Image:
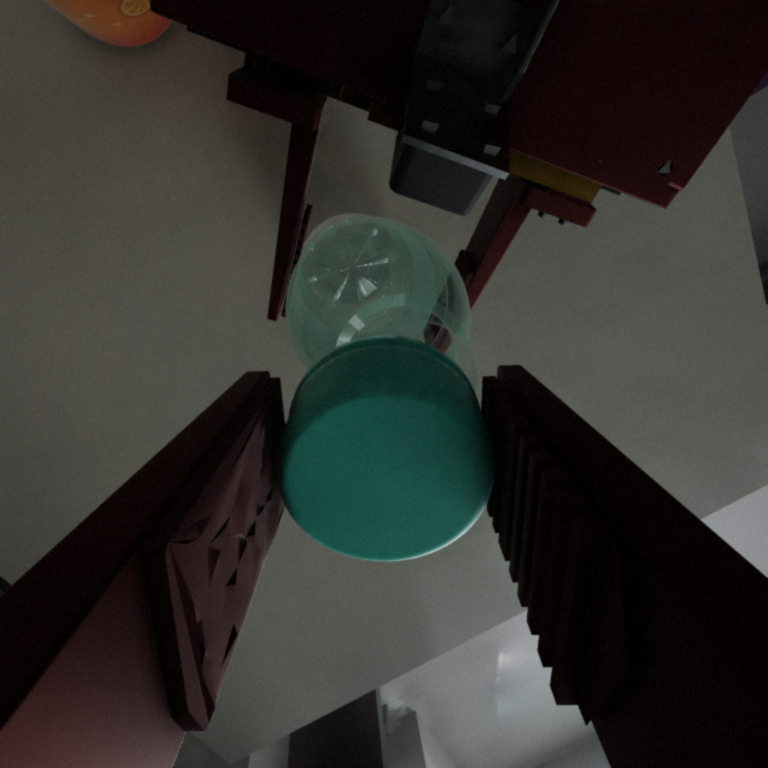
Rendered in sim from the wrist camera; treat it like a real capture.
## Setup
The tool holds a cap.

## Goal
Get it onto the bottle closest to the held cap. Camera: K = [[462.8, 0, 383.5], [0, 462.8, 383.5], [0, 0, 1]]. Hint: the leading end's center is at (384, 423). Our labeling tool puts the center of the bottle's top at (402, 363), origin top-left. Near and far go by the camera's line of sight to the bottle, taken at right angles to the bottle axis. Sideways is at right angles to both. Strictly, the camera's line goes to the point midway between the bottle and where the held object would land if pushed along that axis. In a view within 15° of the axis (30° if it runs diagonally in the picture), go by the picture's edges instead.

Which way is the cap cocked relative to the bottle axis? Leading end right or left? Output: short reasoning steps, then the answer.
Leading end at (384, 423)
10 mm back along its center line: (385, 456)
If it were straight, that would be at (393, 451)
The difference has a component of 8.9 px left
At about 6.34 px/mm, that's 8.9 / 6.34 = 1.4 mm
Its tail end leans asin(1.4 / 10) = 8° that way, so its leading end points right
=> Right
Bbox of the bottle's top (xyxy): [333, 294, 469, 425]
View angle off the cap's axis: 30 degrees
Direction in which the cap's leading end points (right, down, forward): [-0.01, -0.43, 0.90]
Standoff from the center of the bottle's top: 32.2 mm
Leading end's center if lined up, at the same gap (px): (432, 420)
